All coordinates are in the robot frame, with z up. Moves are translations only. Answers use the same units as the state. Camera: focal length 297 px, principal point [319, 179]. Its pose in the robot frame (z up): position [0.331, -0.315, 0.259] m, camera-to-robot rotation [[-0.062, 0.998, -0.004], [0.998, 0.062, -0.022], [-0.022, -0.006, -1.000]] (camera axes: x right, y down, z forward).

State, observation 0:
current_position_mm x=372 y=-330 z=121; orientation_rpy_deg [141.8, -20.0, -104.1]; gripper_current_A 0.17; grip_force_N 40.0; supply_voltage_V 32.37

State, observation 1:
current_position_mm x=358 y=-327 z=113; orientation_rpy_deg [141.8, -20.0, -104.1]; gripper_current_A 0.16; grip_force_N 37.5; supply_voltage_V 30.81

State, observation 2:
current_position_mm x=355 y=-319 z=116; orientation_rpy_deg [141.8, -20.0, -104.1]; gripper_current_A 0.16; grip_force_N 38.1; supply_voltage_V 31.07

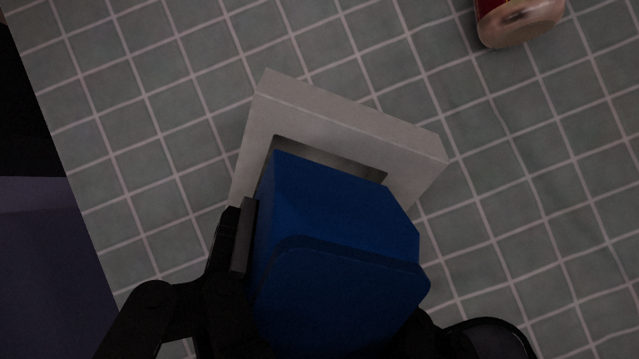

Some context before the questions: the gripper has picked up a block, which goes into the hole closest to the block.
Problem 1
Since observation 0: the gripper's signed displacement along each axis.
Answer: x=-17 y=11 z=-5

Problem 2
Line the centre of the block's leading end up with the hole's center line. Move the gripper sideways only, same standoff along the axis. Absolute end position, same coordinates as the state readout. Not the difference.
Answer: x=358 y=-319 z=113

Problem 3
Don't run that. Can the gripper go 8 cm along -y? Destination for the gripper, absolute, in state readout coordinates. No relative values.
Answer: x=355 y=-399 z=116
